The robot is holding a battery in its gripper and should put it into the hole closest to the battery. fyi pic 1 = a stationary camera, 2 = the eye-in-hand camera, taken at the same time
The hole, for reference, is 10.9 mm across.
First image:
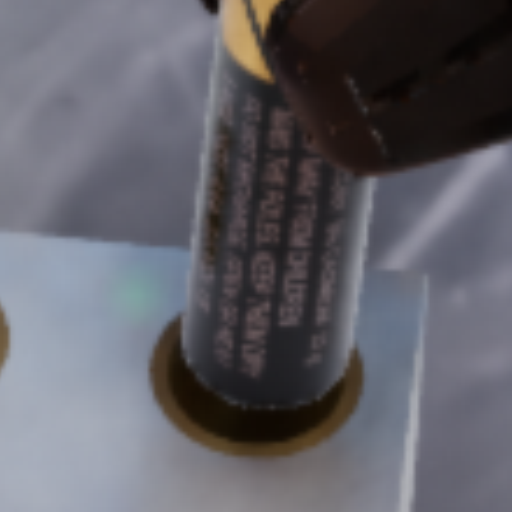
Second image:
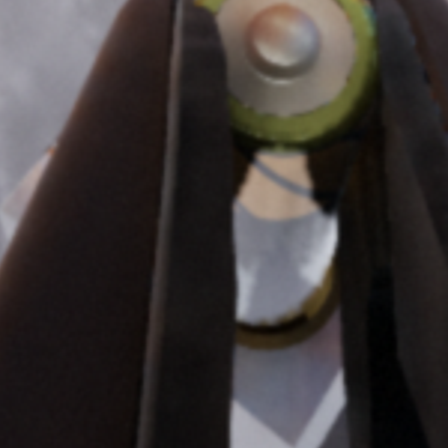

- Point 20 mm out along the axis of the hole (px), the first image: (268,165)
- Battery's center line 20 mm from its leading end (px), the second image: (269,180)
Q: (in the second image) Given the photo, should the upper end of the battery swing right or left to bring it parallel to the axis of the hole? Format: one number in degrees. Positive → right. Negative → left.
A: 0.3
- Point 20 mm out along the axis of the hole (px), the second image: (275,174)
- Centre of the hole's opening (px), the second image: (265,260)
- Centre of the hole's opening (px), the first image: (256,373)
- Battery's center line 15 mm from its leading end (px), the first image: (285,192)
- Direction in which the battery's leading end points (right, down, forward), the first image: [-0.07, 0.64, 0.77]
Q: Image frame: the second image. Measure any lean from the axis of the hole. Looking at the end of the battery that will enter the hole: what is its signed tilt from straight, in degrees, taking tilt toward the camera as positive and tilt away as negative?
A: -2.6°
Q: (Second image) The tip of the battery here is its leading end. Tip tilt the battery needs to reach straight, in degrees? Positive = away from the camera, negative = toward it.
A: -2.6°
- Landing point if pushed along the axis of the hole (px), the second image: (261,264)
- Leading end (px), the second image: (262,255)
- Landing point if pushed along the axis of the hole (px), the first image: (263,374)
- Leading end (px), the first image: (265,350)
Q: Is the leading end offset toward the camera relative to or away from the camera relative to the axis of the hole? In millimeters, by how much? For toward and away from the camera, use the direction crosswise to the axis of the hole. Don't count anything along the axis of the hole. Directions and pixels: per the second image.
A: 0 mm
